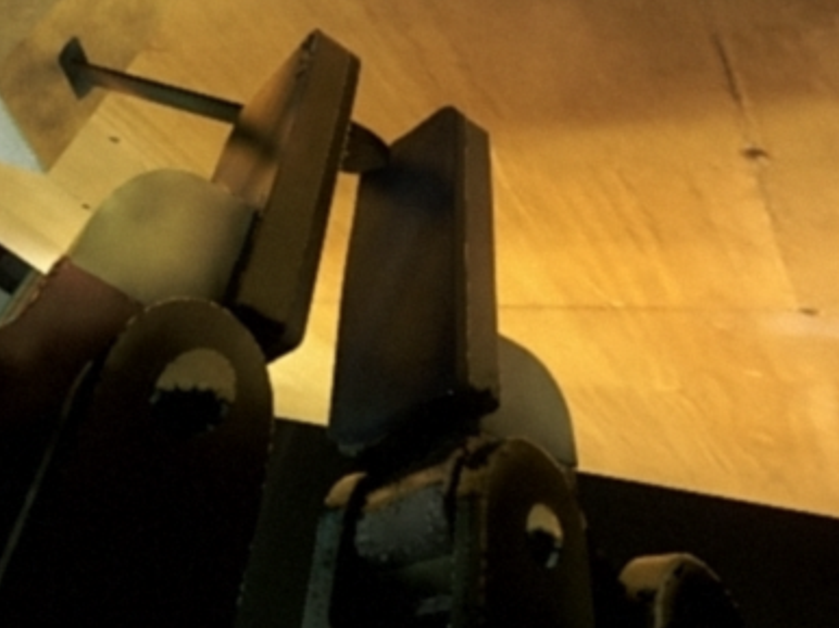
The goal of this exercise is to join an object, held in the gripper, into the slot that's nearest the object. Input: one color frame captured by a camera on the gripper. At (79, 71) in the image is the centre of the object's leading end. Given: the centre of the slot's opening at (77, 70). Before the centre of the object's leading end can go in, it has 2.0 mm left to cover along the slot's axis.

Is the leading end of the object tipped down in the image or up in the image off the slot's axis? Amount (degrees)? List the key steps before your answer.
Leading end at (79, 71)
50 mm back along its center line: (357, 151)
If it were straight, that would be at (365, 139)
The difference has a component of 13.3 px down in the image
At about 6.81 px/mm, that's 13.3 / 6.81 = 2.0 mm
Its rear end leans asin(2.0 / 50) = 2° that way, so its leading end points up in the image
Final answer: Up, 2°
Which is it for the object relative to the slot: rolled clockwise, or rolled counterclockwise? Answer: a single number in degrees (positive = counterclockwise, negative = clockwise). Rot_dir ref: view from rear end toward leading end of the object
15
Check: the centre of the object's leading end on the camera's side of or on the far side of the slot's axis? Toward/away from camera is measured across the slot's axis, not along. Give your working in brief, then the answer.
Leading end at (79, 71), slot at (77, 70)
Gap along the axis ≈ 2.0 mm
Pushed straight in, it lands at (68, 69)
Its miss has a component of 8.9 px towards the camera
Scale that way ≈ 3.67 px/mm
Offset = 8.9 / 3.67 = 2.4 mm
Final answer: Camera's side
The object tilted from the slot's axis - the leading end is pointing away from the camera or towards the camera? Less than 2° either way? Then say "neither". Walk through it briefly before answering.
Leading end at (79, 71)
50 mm back along its center line: (357, 151)
If it were straight, that would be at (365, 139)
The difference has a component of 4.0 px towards the camera
At about 1.04 px/mm, that's 4.0 / 1.04 = 3.8 mm
Its rear end leans asin(3.8 / 50) = 4° that way, so its leading end points away from the camera
Final answer: Away
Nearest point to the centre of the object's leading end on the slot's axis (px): (88, 72)
